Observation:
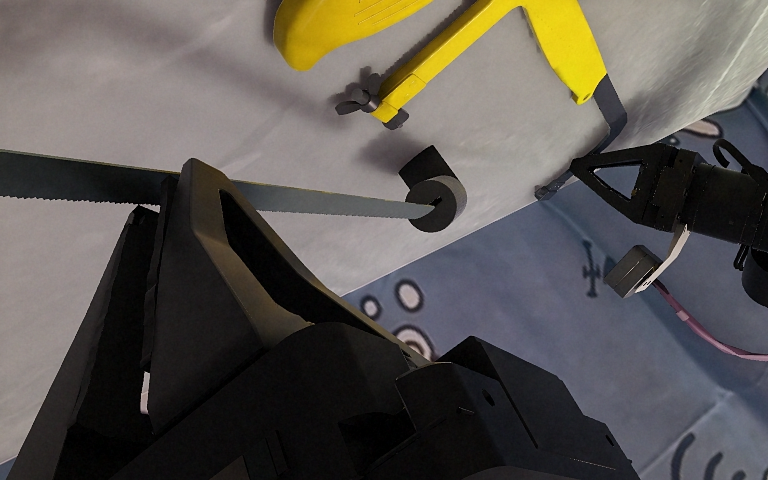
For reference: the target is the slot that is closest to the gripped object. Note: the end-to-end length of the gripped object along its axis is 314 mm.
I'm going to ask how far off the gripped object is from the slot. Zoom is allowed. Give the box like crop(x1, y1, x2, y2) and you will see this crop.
crop(380, 180, 480, 280)
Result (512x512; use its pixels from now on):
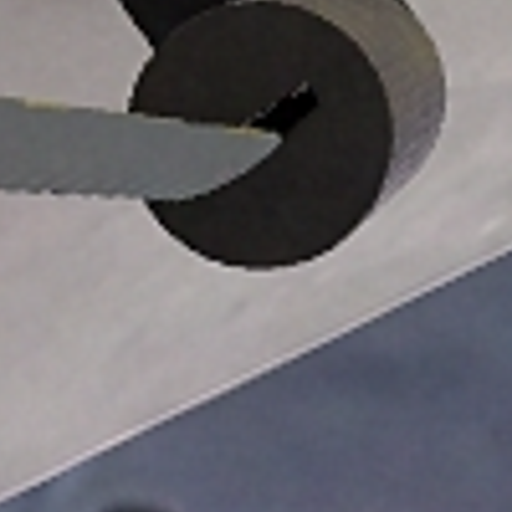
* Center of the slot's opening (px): [257, 136]
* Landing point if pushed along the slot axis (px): [285, 142]
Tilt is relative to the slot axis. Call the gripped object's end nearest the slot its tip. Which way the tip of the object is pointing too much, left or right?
It points too much to the right.
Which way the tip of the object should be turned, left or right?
It should be turned to the left.
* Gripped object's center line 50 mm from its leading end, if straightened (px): [153, 225]
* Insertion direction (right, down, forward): [0.21, -0.13, 0.97]
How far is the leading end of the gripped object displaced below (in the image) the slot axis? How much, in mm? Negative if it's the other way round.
0.6
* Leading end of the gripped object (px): [243, 169]
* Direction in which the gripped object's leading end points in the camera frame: [0.35, -0.01, 0.94]
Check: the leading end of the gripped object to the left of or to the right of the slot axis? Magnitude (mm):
Right, 2.8 mm
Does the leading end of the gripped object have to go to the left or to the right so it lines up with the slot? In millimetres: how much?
Left, 2.8 mm
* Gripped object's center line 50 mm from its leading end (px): [68, 153]
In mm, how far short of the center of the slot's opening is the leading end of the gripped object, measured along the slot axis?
Unclear from nearly end-on: probably 0 to 37 mm. A side view would settle it.
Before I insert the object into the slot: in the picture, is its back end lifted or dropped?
Lifted
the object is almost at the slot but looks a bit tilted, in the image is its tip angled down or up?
its tip is angled down.
